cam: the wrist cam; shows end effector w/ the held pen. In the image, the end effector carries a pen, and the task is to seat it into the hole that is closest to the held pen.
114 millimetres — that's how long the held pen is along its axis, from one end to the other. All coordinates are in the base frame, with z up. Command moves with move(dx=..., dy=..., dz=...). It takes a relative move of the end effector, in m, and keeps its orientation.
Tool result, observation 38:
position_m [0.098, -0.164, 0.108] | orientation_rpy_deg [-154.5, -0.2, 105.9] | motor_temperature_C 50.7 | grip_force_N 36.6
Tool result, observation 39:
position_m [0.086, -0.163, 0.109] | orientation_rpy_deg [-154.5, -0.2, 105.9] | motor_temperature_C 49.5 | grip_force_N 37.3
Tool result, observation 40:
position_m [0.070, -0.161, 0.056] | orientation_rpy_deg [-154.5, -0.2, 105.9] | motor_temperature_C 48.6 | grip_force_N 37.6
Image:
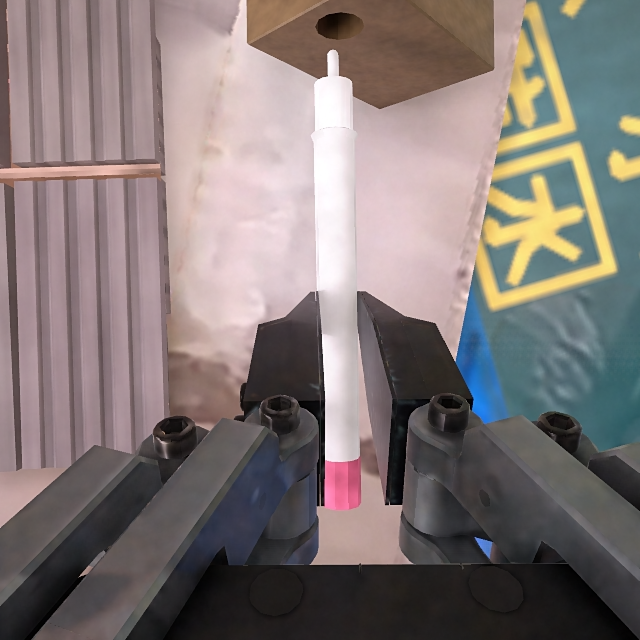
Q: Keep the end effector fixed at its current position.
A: move(dx=0.000, dy=0.000, dz=0.000)

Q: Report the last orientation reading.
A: [-154.5, -0.2, 105.9]
